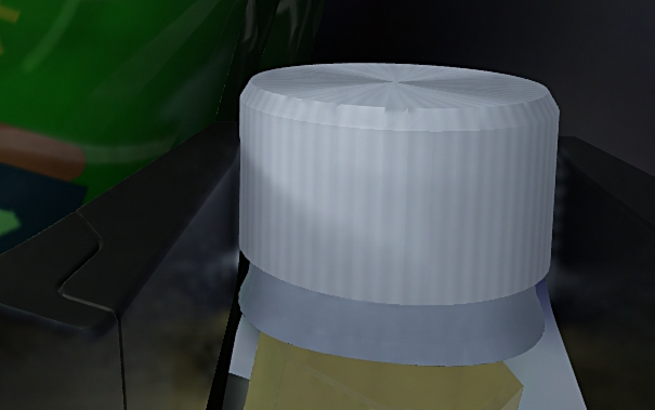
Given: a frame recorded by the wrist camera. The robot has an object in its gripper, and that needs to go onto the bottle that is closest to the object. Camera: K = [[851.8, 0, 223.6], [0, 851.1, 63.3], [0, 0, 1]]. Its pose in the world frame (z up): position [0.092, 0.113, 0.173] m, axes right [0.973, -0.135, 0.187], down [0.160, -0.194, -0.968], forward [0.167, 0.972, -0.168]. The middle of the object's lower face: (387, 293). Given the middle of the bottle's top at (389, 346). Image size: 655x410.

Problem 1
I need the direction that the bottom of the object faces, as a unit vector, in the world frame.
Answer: [0.17, -0.06, -0.98]
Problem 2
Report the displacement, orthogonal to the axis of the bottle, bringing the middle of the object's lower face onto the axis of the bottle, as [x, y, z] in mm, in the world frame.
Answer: [0.6, -2.8, 0.0]
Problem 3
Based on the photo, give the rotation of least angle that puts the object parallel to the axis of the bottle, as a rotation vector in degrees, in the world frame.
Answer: [4, 10, 0]
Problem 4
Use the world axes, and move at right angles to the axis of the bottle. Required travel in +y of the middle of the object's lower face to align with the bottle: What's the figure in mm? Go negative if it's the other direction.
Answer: -2.8
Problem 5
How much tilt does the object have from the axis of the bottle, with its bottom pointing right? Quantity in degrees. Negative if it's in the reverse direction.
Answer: 11
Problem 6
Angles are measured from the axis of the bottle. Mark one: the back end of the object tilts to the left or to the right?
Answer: left
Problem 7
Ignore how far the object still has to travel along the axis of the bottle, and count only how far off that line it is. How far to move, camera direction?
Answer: 2.3 mm toward the camera.
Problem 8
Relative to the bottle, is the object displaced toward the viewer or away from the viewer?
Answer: Away from the viewer
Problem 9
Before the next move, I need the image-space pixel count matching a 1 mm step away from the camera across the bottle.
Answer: 3.6
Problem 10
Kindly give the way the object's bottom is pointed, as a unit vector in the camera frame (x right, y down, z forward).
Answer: [-0.01, 0.99, 0.13]
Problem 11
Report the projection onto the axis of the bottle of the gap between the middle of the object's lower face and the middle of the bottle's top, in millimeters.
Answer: 5.4
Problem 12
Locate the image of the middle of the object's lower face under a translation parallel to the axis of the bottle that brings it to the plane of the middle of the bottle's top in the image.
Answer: (377, 333)
